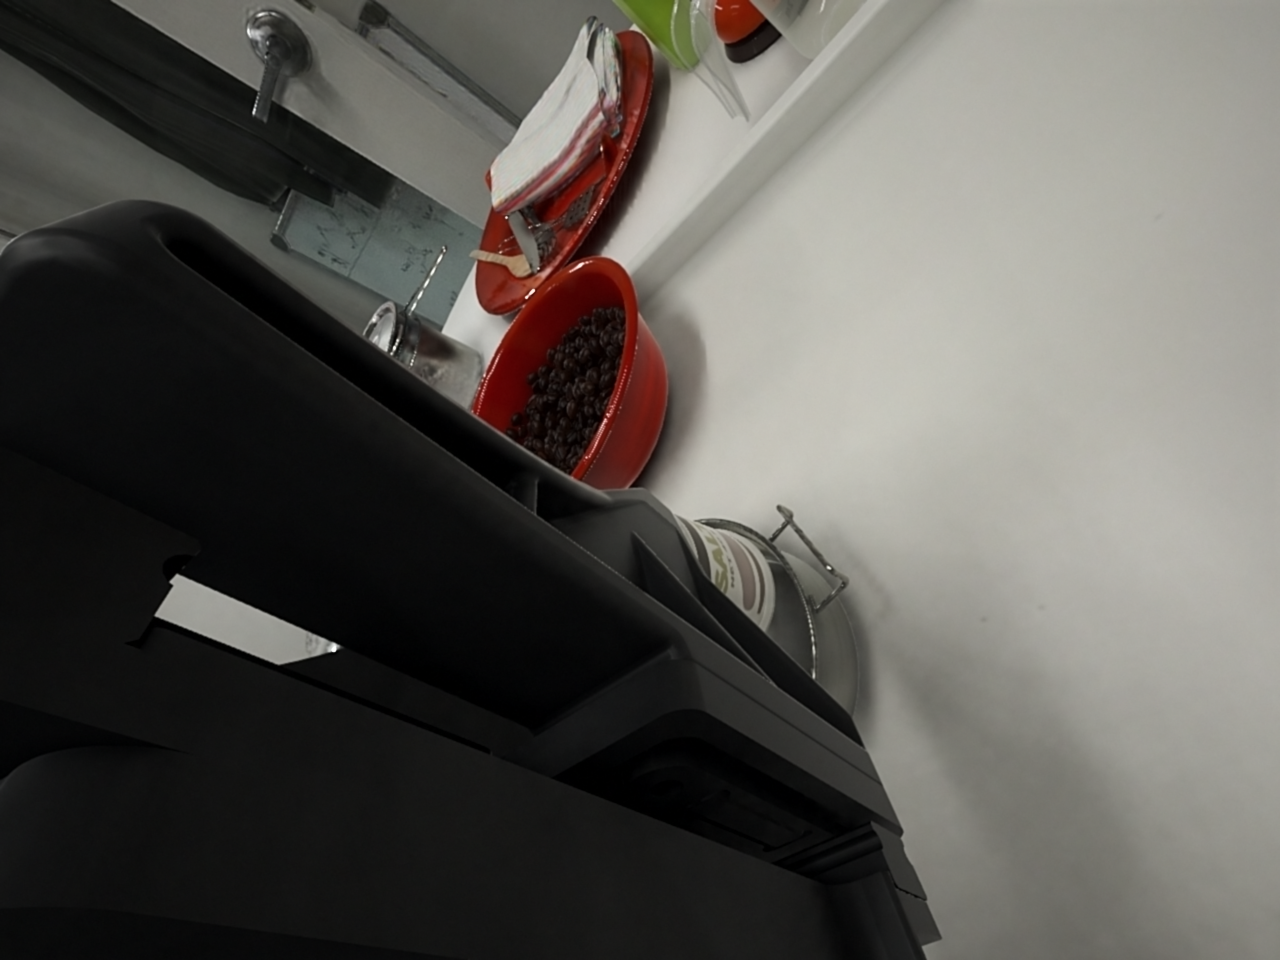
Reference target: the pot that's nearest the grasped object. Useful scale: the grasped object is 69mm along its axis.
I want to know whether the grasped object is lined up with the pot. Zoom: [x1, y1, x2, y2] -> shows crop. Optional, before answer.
[400, 290, 1070, 960]
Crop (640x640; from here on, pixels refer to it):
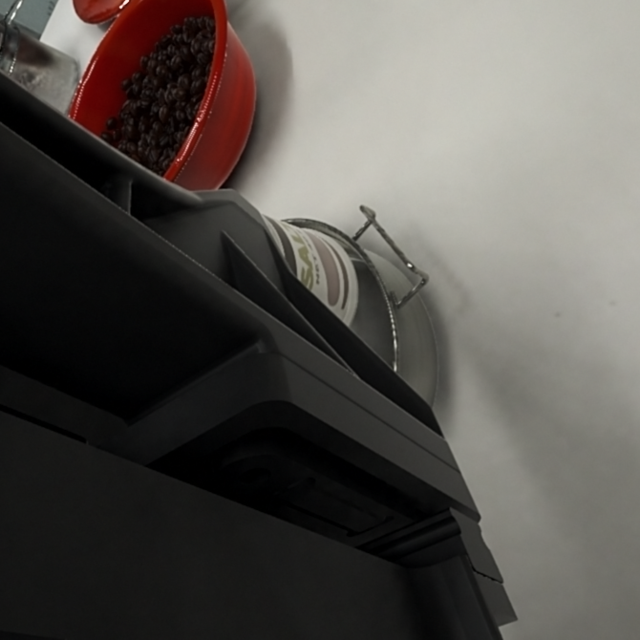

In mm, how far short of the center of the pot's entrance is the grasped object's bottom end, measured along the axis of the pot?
7 mm

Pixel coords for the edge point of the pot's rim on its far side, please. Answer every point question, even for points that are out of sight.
(197, 329)

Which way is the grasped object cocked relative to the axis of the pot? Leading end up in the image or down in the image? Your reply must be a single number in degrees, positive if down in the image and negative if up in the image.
0

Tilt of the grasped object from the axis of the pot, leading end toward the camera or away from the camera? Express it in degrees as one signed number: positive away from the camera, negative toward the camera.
15

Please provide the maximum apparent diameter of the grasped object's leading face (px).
131 px

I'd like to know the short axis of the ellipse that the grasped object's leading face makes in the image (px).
116 px

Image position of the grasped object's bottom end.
(297, 292)

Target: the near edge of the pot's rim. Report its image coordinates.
(391, 377)

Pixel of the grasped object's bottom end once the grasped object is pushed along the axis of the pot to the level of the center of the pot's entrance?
(310, 295)

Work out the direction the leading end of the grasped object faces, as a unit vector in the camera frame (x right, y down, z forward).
[0.55, 0.29, 0.79]

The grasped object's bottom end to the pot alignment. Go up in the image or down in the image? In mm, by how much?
down, 21 mm

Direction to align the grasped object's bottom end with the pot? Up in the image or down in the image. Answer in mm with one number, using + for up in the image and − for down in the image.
-21

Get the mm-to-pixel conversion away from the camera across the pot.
2.0

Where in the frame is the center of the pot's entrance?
(276, 348)

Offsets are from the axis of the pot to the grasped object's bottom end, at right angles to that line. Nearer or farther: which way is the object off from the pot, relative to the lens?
Nearer

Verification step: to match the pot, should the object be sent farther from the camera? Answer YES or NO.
YES
